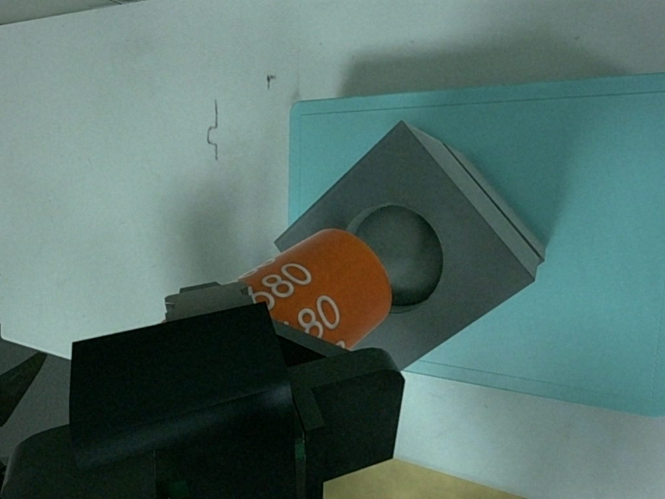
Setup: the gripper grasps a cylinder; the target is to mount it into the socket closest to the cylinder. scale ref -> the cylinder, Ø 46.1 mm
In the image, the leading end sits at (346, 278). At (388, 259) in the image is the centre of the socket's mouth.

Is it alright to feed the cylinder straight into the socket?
Not yet. Tilt the cylinder's rear end 12 degrees up in the image and 24 degrees closer to the camera, pivoting on its leading end. Move the cylinder 1.8 mm up in the image and 10.6 mm closer to the camera. Then slide it straight in.
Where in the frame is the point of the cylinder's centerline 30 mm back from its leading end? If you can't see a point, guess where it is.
(297, 313)
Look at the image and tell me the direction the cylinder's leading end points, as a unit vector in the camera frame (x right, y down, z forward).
[0.65, -0.40, 0.64]
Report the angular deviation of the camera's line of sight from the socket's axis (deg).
19 degrees
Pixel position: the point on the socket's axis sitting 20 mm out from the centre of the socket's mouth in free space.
(373, 264)
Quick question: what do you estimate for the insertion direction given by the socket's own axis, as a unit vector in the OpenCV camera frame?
[0.43, -0.09, 0.90]
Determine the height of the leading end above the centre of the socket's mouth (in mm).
27.6 mm
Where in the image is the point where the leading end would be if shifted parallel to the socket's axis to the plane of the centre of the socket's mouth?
(369, 270)
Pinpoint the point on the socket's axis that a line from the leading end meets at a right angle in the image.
(367, 266)
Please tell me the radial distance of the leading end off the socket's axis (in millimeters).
10.7 mm
